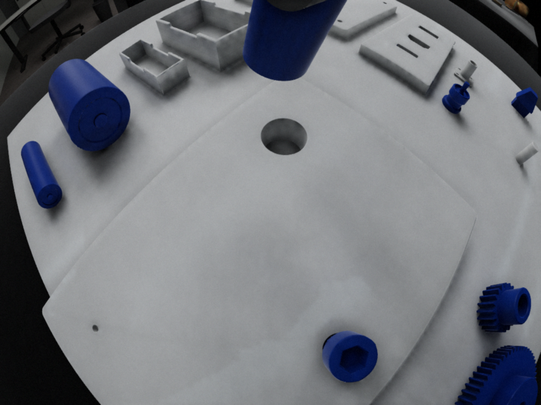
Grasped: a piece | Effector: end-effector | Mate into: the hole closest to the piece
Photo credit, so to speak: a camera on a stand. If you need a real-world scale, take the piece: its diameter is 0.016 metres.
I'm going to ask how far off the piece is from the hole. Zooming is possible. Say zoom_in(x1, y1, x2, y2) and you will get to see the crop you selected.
zoom_in(160, 0, 420, 260)
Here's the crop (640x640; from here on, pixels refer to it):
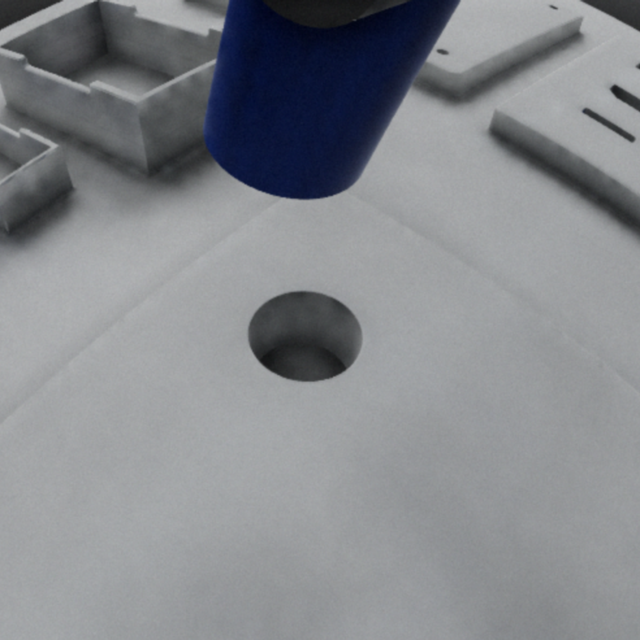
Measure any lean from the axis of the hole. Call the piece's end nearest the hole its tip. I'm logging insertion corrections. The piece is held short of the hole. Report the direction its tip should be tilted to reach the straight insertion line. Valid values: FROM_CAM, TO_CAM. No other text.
TO_CAM
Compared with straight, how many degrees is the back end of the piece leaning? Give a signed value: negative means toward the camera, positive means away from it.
-9.8°
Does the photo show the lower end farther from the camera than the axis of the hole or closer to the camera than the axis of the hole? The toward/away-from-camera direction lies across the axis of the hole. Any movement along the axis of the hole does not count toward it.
Closer
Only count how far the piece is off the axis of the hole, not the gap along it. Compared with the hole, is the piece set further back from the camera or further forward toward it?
Further forward
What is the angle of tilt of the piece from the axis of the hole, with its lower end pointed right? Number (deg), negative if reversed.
-12.8
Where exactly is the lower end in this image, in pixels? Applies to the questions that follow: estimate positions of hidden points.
(285, 140)
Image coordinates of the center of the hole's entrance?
(305, 333)
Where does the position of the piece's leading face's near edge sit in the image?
(277, 200)
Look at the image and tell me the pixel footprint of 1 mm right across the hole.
6.8
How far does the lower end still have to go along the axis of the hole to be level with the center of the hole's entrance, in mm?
36.9 mm
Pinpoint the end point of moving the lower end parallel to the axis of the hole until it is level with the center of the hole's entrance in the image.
(279, 354)
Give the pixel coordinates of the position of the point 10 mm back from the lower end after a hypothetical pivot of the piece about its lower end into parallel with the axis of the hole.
(288, 52)
